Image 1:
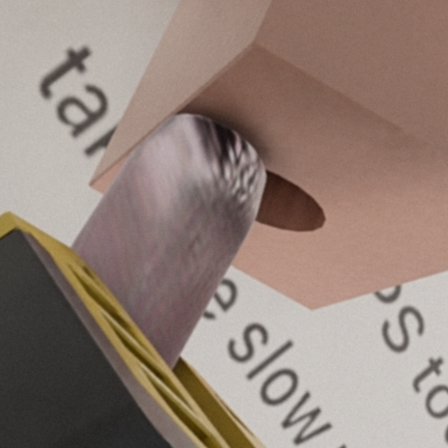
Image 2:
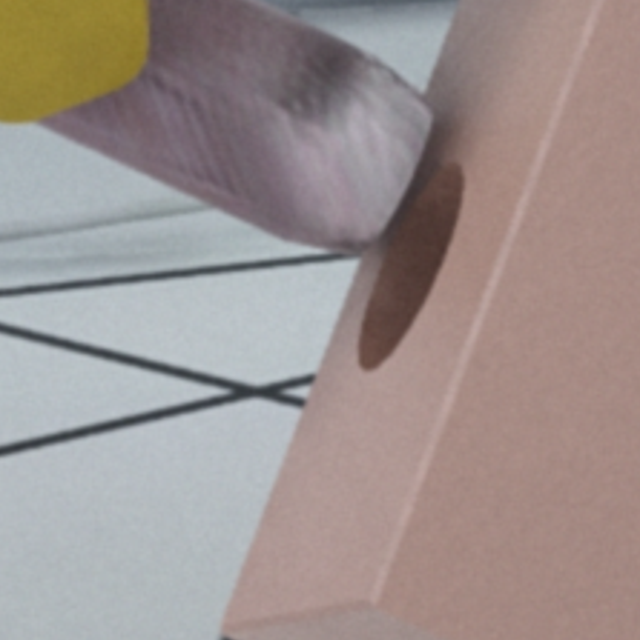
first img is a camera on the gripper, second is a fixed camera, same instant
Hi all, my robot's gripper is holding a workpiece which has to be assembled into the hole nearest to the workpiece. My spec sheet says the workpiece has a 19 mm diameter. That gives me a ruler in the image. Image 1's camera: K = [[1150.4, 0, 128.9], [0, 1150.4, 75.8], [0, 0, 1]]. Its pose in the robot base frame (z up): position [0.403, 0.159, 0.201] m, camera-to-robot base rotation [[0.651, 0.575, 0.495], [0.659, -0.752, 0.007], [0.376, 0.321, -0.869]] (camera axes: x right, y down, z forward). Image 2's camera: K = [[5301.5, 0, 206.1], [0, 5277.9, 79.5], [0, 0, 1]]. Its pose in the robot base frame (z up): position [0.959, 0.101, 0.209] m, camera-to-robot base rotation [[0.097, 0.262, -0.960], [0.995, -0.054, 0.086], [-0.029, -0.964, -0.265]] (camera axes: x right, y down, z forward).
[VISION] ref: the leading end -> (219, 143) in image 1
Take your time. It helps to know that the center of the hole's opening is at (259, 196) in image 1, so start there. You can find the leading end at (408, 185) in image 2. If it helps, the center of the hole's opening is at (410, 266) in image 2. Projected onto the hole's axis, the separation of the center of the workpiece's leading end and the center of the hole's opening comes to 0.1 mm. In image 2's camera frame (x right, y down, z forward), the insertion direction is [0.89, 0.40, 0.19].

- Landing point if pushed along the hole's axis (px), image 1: (219, 142)
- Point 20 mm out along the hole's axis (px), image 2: (211, 177)
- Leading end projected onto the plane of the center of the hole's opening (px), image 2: (409, 185)
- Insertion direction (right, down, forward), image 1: [0.41, -0.81, 0.42]
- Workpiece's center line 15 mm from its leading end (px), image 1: (167, 229)
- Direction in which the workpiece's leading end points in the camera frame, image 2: [0.90, 0.43, 0.07]
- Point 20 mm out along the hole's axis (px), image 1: (207, 317)
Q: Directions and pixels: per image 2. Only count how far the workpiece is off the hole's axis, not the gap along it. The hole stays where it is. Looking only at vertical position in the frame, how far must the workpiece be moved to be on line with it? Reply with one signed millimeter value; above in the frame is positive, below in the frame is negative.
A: -6.7 mm
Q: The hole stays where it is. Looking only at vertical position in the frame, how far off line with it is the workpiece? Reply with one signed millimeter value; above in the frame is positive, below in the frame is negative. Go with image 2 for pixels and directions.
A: +6.7 mm
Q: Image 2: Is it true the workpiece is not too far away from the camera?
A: No
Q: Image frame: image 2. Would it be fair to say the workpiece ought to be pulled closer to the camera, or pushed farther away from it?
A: pulled
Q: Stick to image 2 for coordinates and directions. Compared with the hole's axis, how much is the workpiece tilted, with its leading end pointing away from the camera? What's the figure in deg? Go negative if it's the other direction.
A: -7
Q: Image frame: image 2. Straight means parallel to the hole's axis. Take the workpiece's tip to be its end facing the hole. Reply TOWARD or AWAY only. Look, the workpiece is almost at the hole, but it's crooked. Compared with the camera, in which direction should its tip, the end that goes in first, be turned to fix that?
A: AWAY
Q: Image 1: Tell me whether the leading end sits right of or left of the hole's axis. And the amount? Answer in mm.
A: 8.2 mm left
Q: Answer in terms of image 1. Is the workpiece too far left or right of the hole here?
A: left
